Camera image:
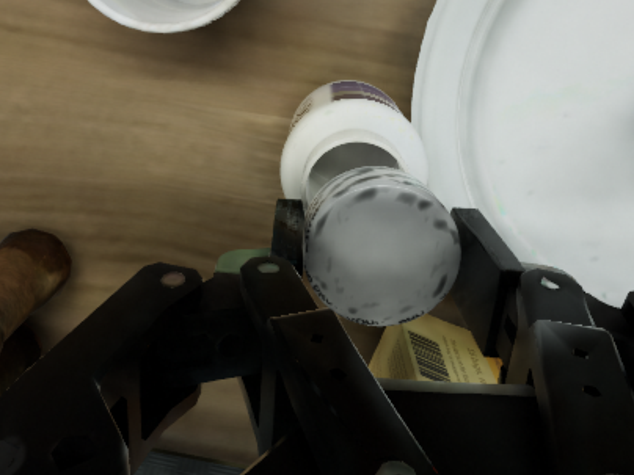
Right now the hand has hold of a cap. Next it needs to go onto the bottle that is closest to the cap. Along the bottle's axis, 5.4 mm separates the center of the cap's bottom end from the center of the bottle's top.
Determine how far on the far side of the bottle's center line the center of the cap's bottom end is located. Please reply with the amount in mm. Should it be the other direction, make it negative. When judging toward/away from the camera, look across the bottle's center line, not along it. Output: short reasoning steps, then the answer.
Leading end at [372, 232], bottle at [356, 191]
Gap along the axis ≈ 5.4 mm
Pushed straight on, it lands at [371, 226]
Its miss has a component of 36.5 px to the far side
Scale that way ≈ 3.41 px/mm
Offset = 36.5 / 3.41 = 10.7 mm
Answer: 10.7
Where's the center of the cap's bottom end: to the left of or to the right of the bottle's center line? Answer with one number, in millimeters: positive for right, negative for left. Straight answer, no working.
2.1
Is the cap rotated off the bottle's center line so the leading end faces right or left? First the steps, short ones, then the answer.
Leading end at [372, 232]
10 mm back along its center line: [378, 245]
If it were straight, that would be at [375, 245]
The difference has a component of 2.2 px right
At about 3.93 px/mm, that's 2.2 / 3.93 = 0.6 mm
Its rear end leans asin(0.6 / 10) = 3° that way, so its leading end points left
Answer: Left
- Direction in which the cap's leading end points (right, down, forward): [0.05, -0.23, 0.97]
